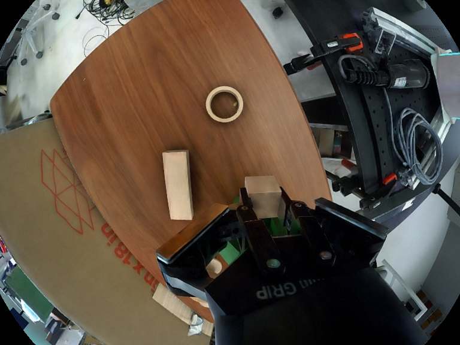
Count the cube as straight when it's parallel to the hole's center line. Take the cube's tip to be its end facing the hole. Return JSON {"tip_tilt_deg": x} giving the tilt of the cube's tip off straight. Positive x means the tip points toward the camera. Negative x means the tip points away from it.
{"tip_tilt_deg": -10}

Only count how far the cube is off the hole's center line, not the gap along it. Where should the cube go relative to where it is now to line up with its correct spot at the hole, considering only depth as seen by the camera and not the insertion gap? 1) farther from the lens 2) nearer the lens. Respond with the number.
2

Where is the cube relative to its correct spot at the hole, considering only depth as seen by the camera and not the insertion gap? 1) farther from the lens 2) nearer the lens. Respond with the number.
1
